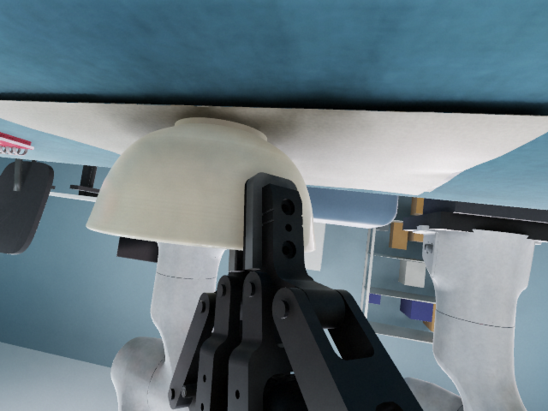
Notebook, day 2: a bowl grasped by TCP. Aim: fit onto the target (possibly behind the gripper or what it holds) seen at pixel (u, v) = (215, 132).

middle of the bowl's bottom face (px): [222, 133]
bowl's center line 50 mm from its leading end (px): [210, 222]
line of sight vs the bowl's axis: 75°
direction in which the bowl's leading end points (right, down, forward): [0.11, -0.99, 0.06]
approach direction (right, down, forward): [0.12, -0.99, 0.07]
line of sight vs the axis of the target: 74°
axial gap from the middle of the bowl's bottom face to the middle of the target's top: 1 mm
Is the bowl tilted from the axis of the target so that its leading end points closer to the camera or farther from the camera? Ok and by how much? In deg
closer, 1°
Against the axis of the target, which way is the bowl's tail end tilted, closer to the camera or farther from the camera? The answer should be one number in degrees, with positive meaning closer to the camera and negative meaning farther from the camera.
-1
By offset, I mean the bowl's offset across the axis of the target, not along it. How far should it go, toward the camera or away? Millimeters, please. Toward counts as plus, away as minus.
-5 mm
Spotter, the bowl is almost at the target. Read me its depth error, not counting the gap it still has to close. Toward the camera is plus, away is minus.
+5 mm
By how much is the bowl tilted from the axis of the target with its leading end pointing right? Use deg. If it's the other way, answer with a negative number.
-1
